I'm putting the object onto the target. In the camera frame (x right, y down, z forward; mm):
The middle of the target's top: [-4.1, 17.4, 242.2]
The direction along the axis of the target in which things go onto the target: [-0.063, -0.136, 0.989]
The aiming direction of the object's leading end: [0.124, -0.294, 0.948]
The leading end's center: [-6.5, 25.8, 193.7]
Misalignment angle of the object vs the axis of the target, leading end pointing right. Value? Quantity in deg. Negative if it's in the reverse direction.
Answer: 11

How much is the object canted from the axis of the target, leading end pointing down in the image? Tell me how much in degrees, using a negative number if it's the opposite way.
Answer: -9

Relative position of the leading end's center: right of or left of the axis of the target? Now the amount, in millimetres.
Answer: left, 5.5 mm

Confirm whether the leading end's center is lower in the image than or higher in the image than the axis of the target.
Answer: lower
